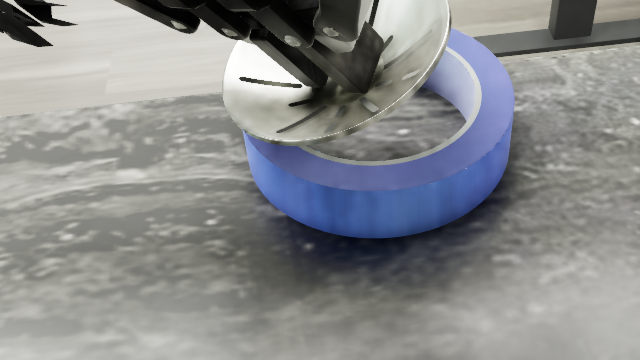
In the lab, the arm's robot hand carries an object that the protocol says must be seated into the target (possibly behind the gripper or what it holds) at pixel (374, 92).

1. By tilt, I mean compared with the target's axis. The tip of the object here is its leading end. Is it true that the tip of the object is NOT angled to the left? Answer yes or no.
yes
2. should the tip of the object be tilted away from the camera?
no
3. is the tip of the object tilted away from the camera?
yes
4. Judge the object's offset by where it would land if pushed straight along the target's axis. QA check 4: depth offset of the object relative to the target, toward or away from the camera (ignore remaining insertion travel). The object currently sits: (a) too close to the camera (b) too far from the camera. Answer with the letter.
a
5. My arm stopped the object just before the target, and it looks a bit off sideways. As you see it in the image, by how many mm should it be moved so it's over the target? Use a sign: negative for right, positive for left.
-9.1 mm
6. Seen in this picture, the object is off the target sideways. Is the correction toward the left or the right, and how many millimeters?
Toward the right, 9.1 mm
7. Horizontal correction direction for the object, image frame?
right
